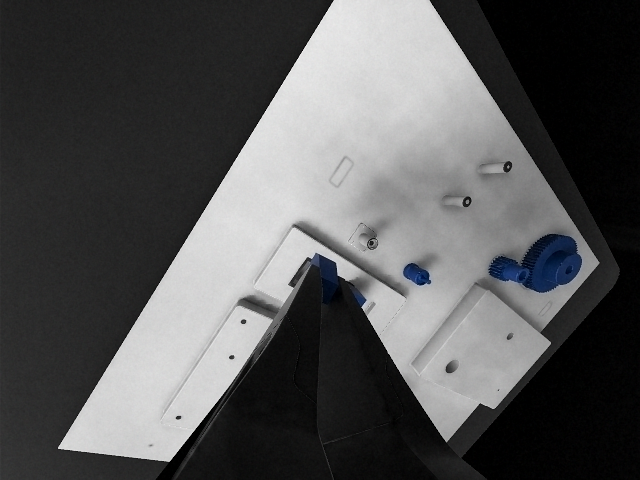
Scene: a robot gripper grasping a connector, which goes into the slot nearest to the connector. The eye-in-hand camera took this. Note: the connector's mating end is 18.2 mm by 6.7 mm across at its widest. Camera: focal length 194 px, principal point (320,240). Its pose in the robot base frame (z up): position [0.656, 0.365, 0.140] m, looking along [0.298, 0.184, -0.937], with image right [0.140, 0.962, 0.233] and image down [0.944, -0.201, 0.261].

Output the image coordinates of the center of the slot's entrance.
(304,274)

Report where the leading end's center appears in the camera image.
(313,269)

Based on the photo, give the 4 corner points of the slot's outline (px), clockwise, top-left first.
(307,260), (316,265), (301,287), (292,283)

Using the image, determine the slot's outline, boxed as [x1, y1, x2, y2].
[292, 260, 316, 287]

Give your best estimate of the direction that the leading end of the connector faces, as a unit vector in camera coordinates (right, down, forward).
[-0.21, -0.19, 0.96]

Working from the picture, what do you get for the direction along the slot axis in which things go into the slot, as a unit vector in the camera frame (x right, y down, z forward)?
[-0.23, -0.26, 0.94]

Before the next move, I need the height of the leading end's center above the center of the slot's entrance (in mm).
30.5 mm

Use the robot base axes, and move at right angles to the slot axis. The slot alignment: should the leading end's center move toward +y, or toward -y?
-y

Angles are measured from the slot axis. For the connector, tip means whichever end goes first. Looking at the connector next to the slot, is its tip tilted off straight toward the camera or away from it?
Its tip is tilted off away from the camera.

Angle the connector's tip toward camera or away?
toward

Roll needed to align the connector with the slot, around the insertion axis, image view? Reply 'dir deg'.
cw 5

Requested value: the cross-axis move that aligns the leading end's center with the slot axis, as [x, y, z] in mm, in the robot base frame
[16.7, -2.6, 0.0]

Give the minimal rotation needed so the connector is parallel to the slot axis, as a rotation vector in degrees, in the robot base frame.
[-1, 4, 0]

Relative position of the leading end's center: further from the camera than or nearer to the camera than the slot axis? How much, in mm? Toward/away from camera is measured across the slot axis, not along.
nearer, 15.8 mm
